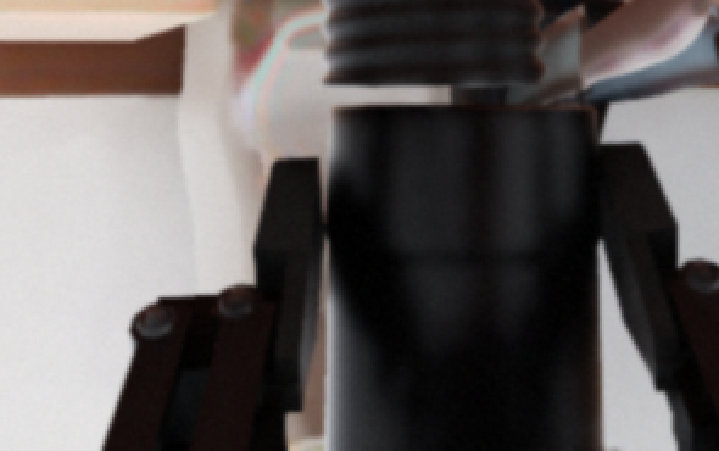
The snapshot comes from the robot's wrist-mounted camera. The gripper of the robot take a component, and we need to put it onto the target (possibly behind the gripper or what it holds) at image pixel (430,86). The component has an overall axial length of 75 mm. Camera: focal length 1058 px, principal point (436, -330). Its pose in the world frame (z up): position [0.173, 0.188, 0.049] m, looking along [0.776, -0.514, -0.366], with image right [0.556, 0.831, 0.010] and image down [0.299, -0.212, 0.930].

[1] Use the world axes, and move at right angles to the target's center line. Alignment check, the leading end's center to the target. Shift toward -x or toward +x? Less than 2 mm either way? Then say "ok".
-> -x
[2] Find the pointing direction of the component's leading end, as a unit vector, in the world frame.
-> [0.01, 0.01, -1.00]
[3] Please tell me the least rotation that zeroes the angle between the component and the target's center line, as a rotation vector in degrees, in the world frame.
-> [-1, 1, 0]
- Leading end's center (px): (462, 105)
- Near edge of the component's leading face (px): (464, 107)
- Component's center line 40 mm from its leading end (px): (463, 395)
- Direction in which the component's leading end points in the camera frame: [0.00, -0.93, 0.37]
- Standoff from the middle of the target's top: 3.0 mm
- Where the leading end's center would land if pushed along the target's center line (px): (462, 86)
